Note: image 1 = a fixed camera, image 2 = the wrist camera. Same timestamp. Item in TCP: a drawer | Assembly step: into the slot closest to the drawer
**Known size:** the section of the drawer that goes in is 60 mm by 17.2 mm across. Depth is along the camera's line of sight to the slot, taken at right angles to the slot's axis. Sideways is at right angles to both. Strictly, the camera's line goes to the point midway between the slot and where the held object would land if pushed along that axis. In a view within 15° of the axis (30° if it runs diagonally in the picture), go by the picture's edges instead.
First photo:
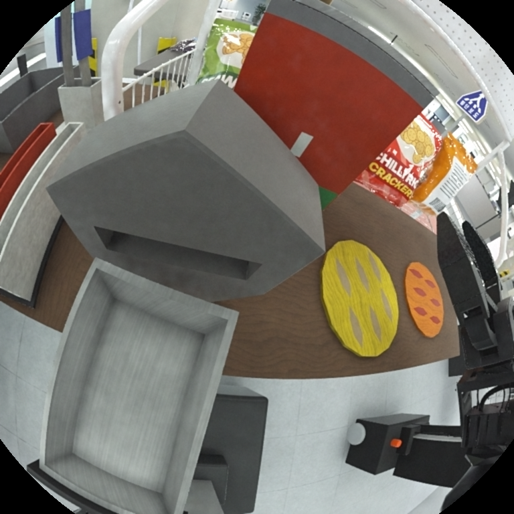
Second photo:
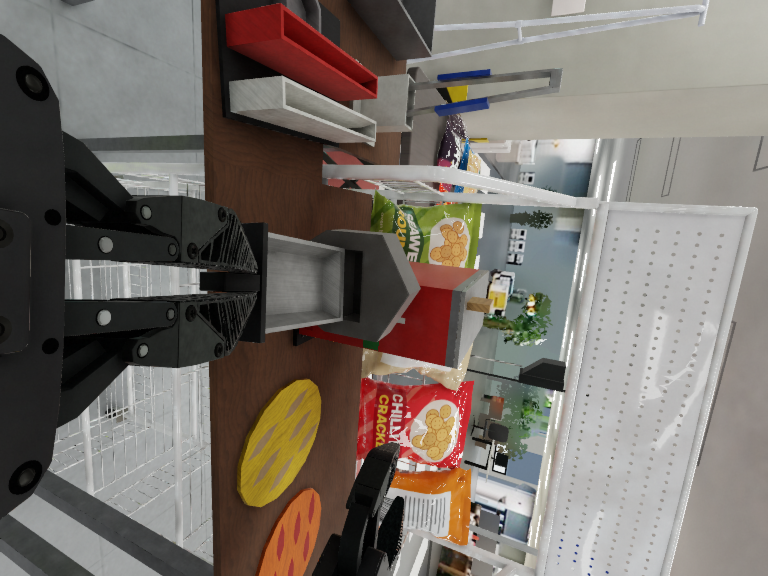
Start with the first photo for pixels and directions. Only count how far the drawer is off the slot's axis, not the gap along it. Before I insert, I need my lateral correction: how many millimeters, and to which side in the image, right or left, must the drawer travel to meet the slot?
1.1 mm, right

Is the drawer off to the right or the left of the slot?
It's off to the left.

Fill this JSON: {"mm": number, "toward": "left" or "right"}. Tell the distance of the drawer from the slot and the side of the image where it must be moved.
{"mm": 1.1, "toward": "right"}

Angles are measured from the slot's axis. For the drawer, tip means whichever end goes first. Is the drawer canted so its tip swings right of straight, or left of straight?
Right

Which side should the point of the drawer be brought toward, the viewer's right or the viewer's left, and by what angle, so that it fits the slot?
The viewer's left, 10°

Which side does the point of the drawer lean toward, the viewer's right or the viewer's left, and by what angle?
The viewer's right, 10°

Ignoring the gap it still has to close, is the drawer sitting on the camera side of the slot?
No
